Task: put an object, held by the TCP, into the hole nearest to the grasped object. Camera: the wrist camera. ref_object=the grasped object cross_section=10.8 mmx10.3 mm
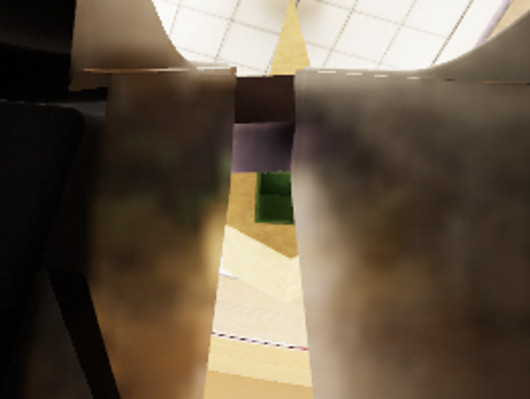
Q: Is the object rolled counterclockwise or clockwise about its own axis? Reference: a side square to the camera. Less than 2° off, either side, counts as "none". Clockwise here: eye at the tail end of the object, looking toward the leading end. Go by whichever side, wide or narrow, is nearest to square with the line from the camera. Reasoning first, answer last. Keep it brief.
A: Across its leading end, its midline runs from x=225, y=149 to x=293, y=147
Square to the camera, that would run from x=225, y=145 to x=293, y=151
So it's rolled about 9° counterclockwise
=> Counterclockwise
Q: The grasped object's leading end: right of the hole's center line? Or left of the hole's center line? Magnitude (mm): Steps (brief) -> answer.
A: Leading end at x=259, y=148, hole at x=291, y=197
Gap along the axis ≈ 17.0 mm
Pushed straight in, it lands at x=254, y=210
Its miss has a component of 34.9 px left
Scale that way ≈ 5.62 px/mm
Offset = 34.9 / 5.62 = 6.2 mm
=> Left, 6.2 mm
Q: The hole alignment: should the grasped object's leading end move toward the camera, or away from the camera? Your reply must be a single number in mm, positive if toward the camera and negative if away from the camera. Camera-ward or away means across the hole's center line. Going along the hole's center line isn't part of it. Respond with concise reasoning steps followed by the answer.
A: Leading end at x=259, y=148, hole at x=291, y=197
Gap along the axis ≈ 17.0 mm
Pushed straight in, it lands at x=254, y=210
Its miss has a component of 17.1 px toward the camera
Scale that way ≈ 4.4 px/mm
Offset = 17.1 / 4.4 = 3.9 mm
=> -3.9
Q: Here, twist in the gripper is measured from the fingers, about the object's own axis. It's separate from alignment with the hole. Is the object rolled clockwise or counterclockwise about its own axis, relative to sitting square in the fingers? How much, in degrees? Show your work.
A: Across its leading end, its midline runs from x=225, y=149 to x=293, y=147
Square in the fingers, that would run from x=225, y=146 to x=293, y=149
So it's rolled about 6° counterclockwise
=> Counterclockwise, 6°
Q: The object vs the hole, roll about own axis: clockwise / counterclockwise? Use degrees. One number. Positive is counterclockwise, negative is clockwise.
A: 7
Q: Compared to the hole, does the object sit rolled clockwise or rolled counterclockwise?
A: Counterclockwise
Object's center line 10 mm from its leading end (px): x=263, y=103
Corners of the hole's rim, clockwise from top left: x=260, y=172, x=322, y=175, x=324, y=223, x=258, y=220
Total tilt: 1°
